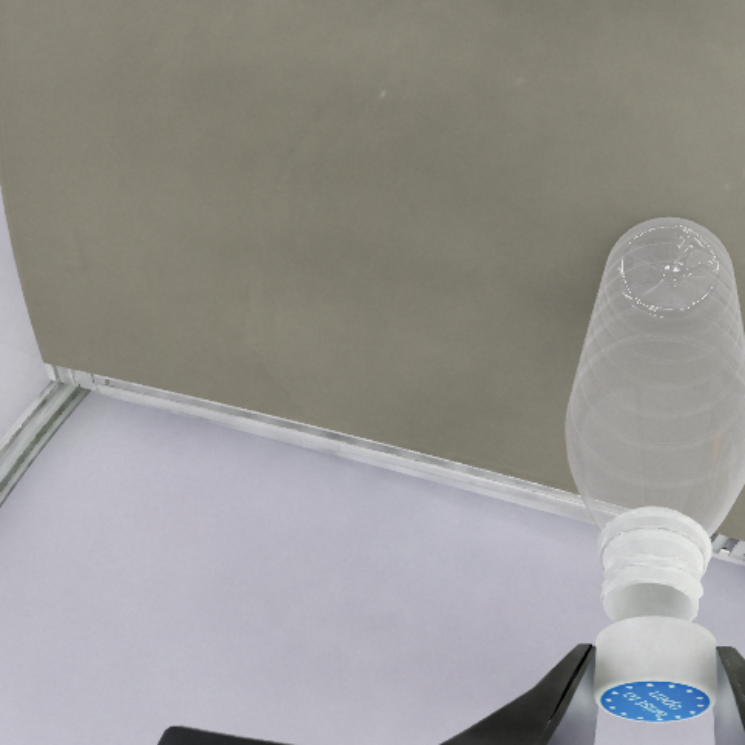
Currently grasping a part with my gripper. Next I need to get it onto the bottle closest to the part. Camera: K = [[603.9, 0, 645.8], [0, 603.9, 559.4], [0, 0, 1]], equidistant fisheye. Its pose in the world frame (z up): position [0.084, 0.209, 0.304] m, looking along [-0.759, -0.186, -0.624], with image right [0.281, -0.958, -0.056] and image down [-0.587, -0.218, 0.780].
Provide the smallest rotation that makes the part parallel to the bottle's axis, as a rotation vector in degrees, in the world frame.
[-3, 3, 0]

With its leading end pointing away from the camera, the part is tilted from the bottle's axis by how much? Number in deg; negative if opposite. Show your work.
If it were straight, the part would be seen about 60° from end-on
It's seen about 63° from end-on
Its tail end leans 63 - 60 = 3° further from the camera, so its leading end points nearer to the camera
So: -3

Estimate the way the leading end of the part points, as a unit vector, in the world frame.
[0.05, 0.05, -1.00]

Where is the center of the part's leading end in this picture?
(656, 646)

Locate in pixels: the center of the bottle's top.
(650, 608)

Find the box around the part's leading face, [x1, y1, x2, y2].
[595, 615, 716, 671]

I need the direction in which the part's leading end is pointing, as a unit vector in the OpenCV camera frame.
[0.03, -0.81, 0.58]

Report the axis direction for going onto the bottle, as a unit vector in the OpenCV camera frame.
[0.06, -0.78, 0.62]

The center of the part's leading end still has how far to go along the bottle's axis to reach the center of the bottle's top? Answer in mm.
11.1 mm

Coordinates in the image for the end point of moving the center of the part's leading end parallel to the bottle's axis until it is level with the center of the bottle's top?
(658, 609)

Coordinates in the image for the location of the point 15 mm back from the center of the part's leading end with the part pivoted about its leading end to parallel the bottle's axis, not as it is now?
(653, 699)
